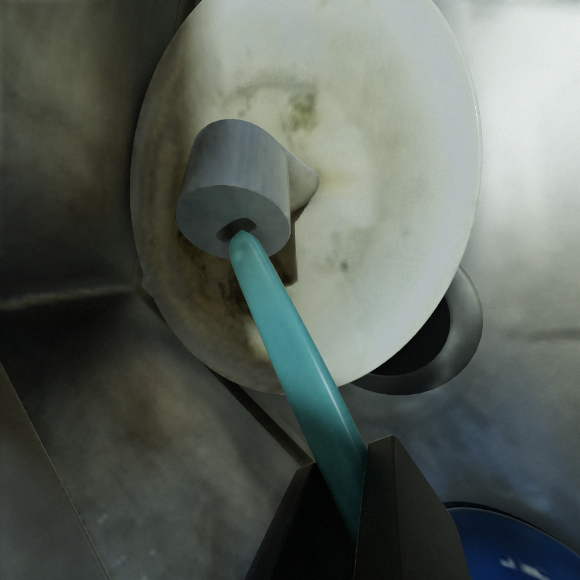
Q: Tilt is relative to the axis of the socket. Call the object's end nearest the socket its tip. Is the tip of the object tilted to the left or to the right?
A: The tip is tilted to the left.
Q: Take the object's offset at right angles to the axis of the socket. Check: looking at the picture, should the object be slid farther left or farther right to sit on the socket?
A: Farther left
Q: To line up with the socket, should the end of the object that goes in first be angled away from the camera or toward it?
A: toward
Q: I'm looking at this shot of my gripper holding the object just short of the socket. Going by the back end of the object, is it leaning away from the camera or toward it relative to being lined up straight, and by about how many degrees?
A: Toward the camera, 9°
